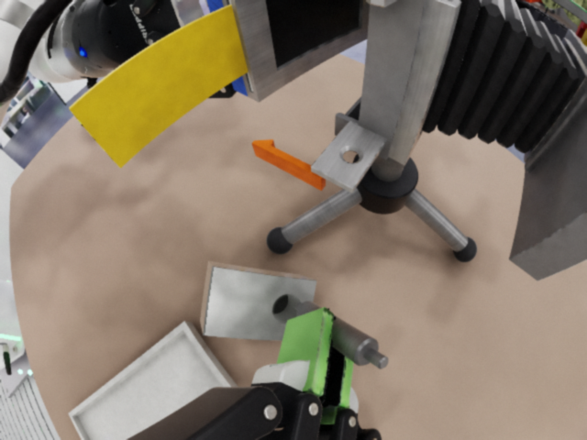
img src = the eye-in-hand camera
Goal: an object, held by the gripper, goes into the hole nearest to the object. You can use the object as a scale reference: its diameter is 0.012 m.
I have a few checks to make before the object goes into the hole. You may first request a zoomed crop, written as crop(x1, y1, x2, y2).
crop(260, 250, 360, 350)
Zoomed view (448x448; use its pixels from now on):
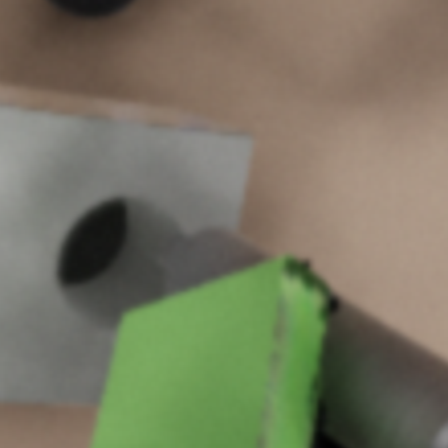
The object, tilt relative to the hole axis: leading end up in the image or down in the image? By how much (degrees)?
Up, 5 degrees
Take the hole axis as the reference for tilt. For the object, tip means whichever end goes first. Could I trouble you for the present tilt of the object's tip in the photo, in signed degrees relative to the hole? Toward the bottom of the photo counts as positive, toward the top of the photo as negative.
-5°
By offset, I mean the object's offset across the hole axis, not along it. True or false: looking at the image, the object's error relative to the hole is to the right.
True
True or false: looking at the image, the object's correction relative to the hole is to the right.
False
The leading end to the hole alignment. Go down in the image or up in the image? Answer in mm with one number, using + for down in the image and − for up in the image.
3.0
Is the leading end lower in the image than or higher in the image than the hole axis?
Higher
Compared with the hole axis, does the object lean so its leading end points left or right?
Left
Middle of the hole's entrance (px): [124, 264]
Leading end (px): [172, 247]
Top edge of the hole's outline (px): [123, 197]
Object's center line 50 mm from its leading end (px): [413, 416]
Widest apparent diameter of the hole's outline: 139 px
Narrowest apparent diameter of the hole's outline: 124 px
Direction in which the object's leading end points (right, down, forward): [-0.42, -0.04, 0.91]
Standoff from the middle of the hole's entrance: 4.9 mm
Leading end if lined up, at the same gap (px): [138, 274]
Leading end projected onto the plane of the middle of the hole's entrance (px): [157, 238]
